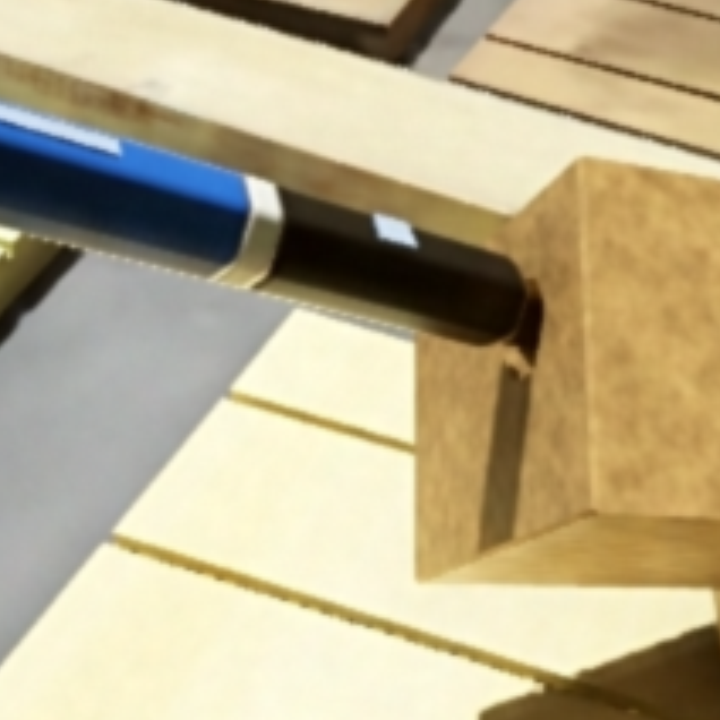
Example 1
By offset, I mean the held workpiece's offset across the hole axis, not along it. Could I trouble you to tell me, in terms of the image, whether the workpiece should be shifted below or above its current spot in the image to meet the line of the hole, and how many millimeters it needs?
Below, 2 mm
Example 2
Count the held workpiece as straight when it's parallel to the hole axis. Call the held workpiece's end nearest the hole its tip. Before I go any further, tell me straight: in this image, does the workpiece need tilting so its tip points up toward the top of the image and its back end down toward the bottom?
Yes
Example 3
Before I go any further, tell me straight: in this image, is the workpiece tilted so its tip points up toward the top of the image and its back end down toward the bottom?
No
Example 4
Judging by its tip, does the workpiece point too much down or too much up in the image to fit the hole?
down
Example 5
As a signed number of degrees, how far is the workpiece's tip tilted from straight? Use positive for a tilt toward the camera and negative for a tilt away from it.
-11°
